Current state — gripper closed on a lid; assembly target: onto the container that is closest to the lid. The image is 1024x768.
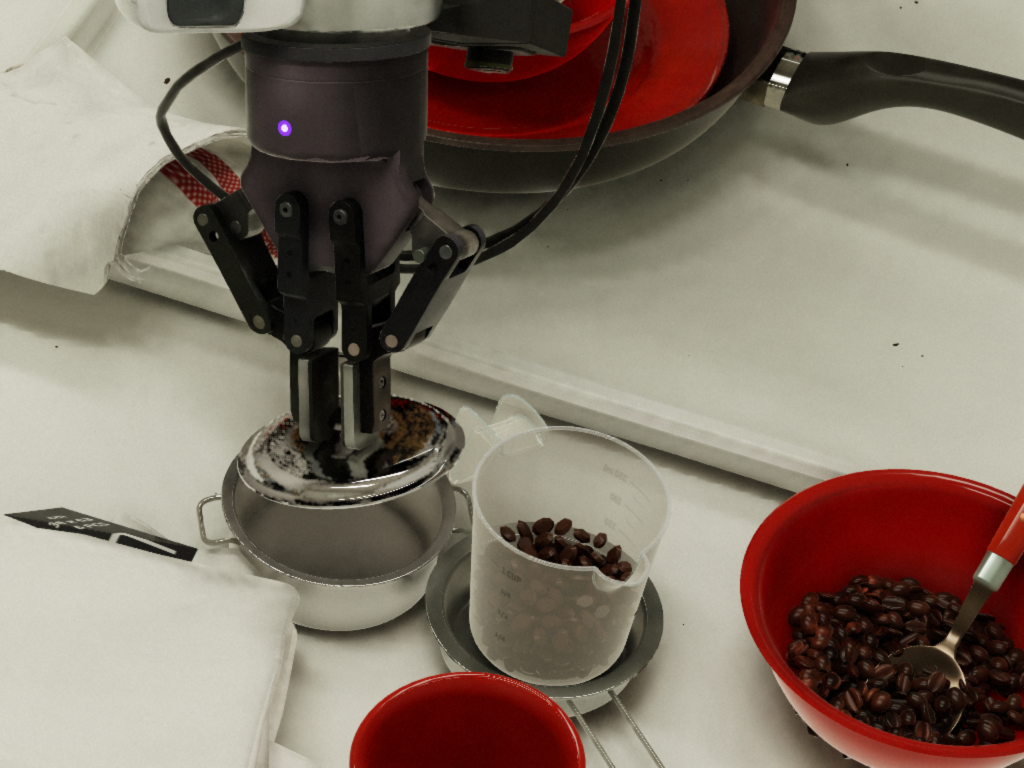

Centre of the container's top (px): [339, 500]
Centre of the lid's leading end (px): [351, 452]
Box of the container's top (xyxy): [221, 419, 456, 586]
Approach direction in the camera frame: [-0.12, 0.72, 0.68]
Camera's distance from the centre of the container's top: 153.6 cm
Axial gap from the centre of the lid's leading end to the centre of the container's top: 20.8 mm
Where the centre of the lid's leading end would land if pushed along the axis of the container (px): [347, 487]

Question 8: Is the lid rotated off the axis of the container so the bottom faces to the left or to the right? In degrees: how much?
13° right

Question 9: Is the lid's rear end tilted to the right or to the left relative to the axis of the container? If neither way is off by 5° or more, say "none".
Left

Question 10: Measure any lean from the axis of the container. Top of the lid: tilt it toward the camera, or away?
Toward

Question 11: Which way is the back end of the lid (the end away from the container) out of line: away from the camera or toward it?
Away from the camera

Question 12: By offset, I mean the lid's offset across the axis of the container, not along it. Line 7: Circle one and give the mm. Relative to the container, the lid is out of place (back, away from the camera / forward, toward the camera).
Back, away from the camera, 8.7 mm

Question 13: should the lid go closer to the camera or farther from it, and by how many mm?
closer to the camera, 8.7 mm
